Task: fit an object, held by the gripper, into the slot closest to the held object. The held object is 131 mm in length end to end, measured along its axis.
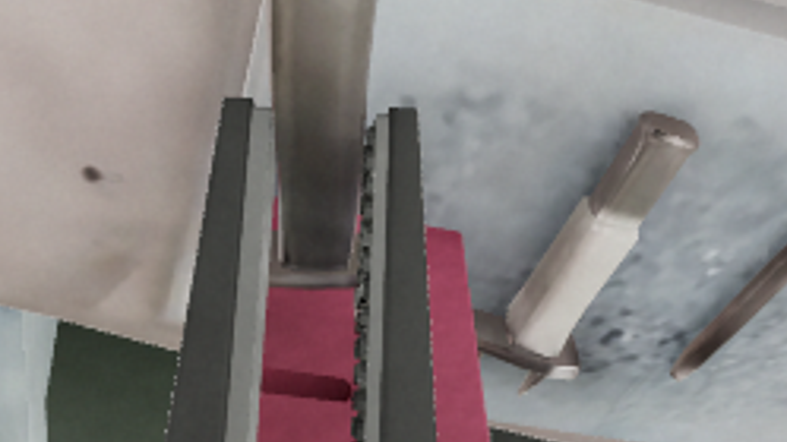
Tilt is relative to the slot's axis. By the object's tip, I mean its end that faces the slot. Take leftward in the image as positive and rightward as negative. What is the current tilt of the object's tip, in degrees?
-8°

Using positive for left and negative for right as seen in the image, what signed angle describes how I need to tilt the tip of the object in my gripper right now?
8°

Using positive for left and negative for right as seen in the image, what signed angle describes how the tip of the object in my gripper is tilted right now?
-8°

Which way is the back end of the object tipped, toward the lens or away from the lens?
Toward the lens

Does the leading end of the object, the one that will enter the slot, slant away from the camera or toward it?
away

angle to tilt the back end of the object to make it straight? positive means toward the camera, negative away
-14°

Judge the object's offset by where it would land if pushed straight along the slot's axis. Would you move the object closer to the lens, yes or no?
Yes
